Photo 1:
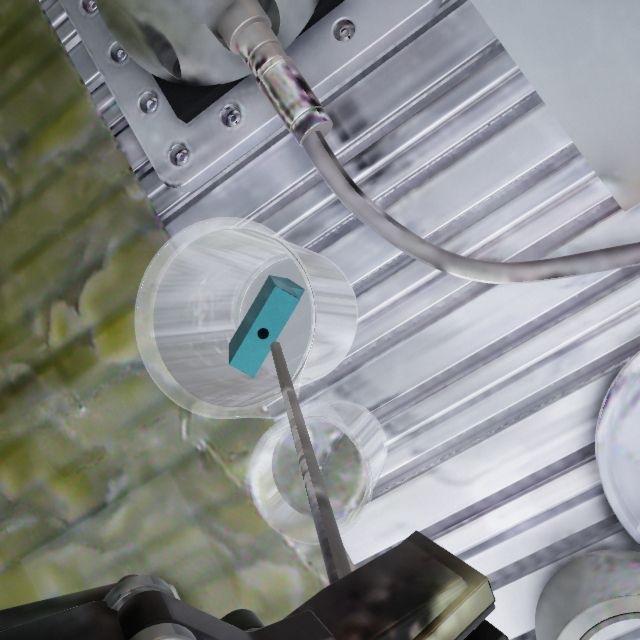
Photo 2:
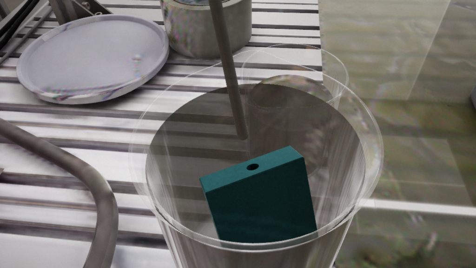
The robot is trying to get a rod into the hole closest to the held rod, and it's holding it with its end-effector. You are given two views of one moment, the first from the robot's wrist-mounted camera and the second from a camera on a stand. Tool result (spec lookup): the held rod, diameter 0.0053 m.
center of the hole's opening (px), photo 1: [263, 333]
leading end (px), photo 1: [275, 345]
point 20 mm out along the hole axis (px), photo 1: [265, 342]
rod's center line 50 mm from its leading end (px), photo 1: [284, 378]
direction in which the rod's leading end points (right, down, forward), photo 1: [-0.16, -0.24, 0.96]
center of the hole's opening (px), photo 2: [252, 166]
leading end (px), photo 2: [243, 139]
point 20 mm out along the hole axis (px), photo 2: [243, 129]
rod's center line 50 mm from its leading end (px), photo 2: [222, 36]
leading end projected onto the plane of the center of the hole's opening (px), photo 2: [249, 161]
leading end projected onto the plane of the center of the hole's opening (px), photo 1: [273, 339]

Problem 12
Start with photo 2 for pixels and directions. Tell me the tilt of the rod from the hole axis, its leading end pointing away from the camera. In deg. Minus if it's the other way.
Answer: -2

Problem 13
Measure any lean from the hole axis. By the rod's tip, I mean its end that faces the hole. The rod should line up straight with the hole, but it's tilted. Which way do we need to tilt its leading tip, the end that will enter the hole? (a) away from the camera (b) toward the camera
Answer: a

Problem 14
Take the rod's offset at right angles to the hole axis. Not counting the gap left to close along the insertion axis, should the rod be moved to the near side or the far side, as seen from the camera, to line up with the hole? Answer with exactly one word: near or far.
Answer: near

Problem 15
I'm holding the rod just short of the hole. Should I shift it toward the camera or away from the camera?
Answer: I should shift it toward the camera.

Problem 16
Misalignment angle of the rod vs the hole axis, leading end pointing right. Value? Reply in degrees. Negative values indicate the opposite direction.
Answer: -2

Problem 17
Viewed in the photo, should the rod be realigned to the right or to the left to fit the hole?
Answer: Right

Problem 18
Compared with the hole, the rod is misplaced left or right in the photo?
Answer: Left

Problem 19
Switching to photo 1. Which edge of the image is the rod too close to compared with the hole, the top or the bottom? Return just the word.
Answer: bottom

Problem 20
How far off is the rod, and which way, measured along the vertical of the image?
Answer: 3.6 mm toward the bottom

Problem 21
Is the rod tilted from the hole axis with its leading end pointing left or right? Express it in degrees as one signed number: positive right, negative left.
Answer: 0
